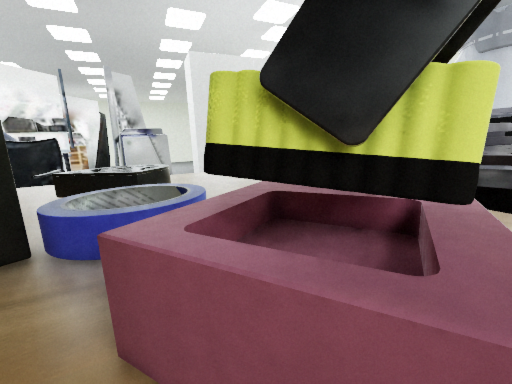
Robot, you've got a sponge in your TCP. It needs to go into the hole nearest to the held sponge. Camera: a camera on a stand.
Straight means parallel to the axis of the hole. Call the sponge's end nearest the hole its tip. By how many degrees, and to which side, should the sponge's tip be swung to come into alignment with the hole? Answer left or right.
6.5 degrees, right
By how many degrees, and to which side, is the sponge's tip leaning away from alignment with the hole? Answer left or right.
6.5 degrees, left
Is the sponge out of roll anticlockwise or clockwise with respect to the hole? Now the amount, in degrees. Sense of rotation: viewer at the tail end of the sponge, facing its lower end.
Anticlockwise, 9.0 deg
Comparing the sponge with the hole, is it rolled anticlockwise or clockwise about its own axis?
Anticlockwise
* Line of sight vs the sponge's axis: 86.6 deg
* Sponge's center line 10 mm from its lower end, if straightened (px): (325, 144)
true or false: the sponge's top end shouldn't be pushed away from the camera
true
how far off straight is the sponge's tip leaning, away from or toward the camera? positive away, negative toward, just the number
-5.4°
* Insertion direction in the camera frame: [0.04, 0.98, 0.20]
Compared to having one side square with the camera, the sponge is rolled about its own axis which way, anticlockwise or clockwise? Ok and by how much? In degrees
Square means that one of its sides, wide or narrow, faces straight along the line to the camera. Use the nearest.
Clockwise, 4.9 deg
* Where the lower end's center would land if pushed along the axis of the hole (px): (324, 215)
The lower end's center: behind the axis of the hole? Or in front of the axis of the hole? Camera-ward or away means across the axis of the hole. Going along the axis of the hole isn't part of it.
In front
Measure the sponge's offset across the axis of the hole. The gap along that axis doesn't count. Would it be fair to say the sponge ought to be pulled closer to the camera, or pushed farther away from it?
pushed
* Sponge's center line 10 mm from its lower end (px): (330, 144)
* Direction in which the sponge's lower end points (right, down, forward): [-0.09, 0.99, 0.13]
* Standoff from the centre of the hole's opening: 10.1 mm
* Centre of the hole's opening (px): (314, 212)
